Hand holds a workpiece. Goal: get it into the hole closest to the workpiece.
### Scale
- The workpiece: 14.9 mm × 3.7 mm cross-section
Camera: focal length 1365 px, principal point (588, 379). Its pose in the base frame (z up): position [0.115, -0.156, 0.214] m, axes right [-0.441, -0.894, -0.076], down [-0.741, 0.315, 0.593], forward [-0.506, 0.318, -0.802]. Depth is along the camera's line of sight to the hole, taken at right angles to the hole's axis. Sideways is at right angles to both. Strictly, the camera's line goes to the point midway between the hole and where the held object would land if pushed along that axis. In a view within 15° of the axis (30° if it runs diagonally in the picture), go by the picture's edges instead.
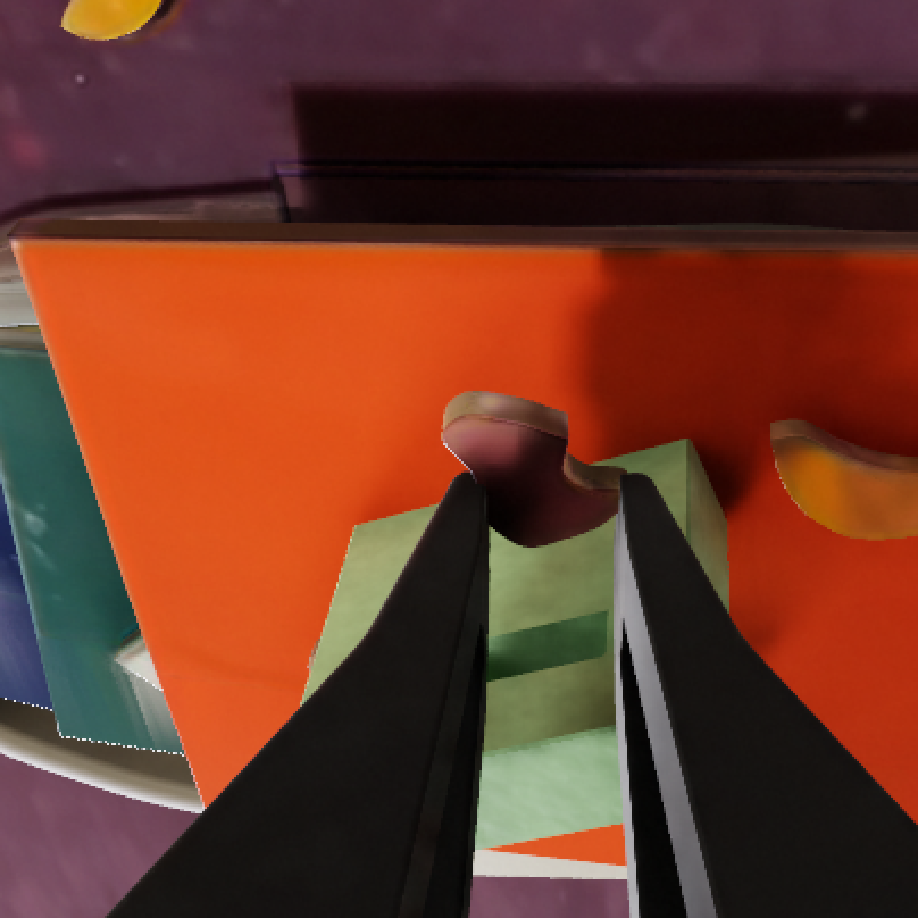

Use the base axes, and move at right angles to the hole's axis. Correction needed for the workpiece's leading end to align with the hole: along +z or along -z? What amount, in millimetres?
4.4 mm -z
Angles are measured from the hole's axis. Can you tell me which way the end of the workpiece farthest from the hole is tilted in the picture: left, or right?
Left
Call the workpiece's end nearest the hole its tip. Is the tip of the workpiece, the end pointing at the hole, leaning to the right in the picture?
Yes
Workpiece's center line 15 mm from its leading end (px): (503, 441)
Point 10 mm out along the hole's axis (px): (501, 591)
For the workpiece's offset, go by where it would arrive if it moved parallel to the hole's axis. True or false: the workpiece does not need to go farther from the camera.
False
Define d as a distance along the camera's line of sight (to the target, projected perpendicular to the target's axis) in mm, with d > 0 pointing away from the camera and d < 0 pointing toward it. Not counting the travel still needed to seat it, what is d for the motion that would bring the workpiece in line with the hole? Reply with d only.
10.2
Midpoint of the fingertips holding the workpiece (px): (552, 514)
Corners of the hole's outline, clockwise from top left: (469, 642), (608, 609), (605, 656), (460, 687)
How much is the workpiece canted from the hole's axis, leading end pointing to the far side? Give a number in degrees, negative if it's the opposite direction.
6
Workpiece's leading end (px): (578, 523)
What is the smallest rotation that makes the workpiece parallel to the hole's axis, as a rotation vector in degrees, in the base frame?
[1, 10, -7]
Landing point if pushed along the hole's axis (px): (646, 652)
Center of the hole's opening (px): (535, 648)
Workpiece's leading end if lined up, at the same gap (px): (462, 525)
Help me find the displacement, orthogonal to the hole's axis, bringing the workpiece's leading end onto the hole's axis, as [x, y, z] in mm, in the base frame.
[1.1, 14.3, -4.4]
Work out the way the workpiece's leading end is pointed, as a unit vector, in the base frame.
[-0.98, -0.05, -0.18]
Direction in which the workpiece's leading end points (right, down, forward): [0.49, 0.61, 0.63]
